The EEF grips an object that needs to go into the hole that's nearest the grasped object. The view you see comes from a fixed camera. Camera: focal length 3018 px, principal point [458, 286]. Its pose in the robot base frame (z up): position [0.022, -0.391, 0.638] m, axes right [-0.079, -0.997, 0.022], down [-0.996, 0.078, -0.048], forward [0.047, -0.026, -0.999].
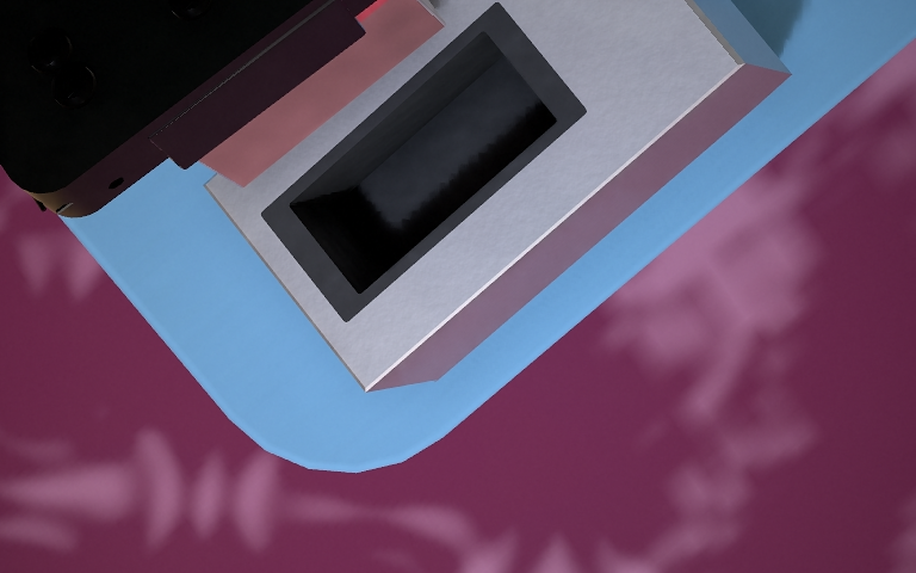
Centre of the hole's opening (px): [421, 163]
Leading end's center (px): [315, 67]
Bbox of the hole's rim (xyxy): [287, 29, 558, 295]
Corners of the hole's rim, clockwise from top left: [287, 205], [483, 29], [558, 121], [359, 295]
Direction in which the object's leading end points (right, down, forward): [0.27, 0.17, 0.95]
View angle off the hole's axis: 17.7 deg
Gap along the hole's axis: 20.1 mm
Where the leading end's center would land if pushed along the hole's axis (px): [351, 72]
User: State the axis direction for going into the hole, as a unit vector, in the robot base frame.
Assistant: [0.04, -0.32, -0.95]
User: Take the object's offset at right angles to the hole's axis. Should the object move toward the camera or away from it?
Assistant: toward
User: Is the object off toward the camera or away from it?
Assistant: away
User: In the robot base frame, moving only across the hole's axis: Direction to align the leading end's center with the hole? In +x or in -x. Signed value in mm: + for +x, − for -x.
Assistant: -18.0
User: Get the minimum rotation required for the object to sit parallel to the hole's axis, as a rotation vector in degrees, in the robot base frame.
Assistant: [-2, -11, 3]
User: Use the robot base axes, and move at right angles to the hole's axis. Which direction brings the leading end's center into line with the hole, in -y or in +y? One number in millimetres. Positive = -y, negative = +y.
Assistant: 11.4
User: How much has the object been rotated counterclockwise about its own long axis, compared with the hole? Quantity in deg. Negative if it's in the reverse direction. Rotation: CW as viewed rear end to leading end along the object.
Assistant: -0.9
